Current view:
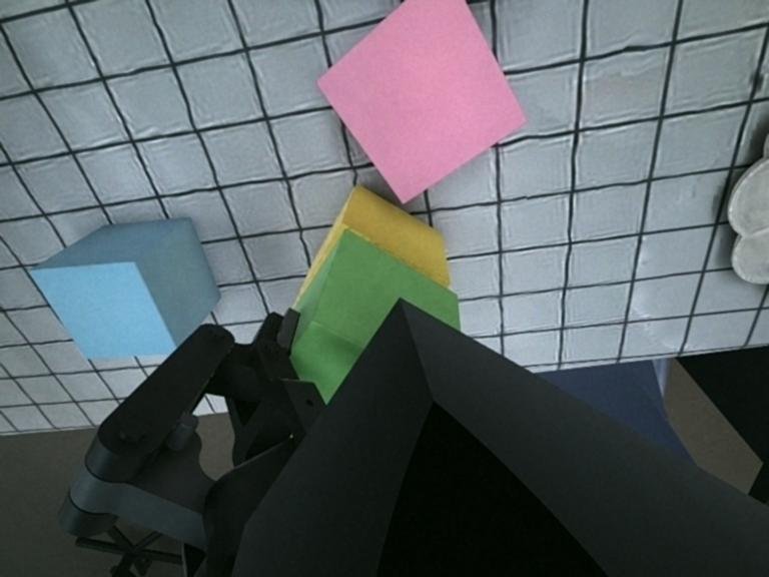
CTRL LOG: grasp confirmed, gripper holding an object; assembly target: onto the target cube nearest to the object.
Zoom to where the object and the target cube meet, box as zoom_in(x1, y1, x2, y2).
zoom_in(200, 90, 530, 420)
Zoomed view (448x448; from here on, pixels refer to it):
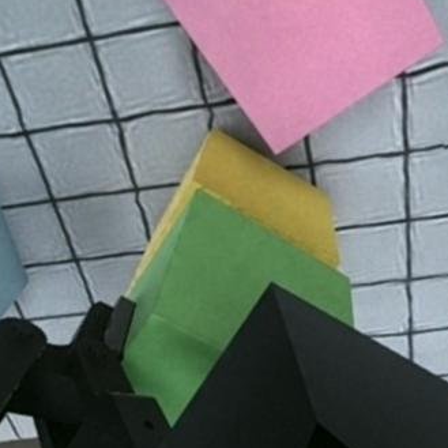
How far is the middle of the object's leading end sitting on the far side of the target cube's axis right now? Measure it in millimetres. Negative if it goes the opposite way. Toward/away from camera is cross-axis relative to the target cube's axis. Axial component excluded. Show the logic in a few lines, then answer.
Leading end at (229, 292), target cube at (226, 285)
Gap along the axis ≈ 11.4 mm
Pushed straight on, it lands at (231, 278)
Its miss has a component of 8.4 px towards the camera
Scale that way ≈ 1.95 px/mm
Offset = 8.4 / 1.95 = 4.3 mm
Answer: -4.3
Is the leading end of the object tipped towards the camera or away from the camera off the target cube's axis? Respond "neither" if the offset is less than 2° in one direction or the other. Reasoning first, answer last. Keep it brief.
Leading end at (229, 292)
30 mm back along its center line: (219, 343)
If it were straight, that would be at (221, 338)
The difference has a component of 4.5 px away from the camera
At about 2.14 px/mm, that's 4.5 / 2.14 = 2.1 mm
Its rear end leans asin(2.1 / 30) = 4° that way, so its leading end points towards the camera
Answer: towards
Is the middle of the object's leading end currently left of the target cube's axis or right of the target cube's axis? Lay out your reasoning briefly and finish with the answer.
Leading end at (229, 292), target cube at (226, 285)
Gap along the axis ≈ 11.4 mm
Pushed straight on, it lands at (231, 278)
Its miss has a component of 3.8 px right
Scale that way ≈ 2.33 px/mm
Offset = 3.8 / 2.33 = 1.6 mm
Answer: right
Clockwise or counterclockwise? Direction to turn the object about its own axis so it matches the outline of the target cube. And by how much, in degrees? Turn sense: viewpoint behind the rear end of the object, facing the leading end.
counterclockwise, 2°
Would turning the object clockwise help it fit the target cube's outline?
No.
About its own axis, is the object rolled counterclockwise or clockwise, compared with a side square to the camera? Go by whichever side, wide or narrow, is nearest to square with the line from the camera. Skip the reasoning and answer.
clockwise
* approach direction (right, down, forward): [0.06, -0.52, 0.85]
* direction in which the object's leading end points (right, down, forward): [0.09, -0.58, 0.81]
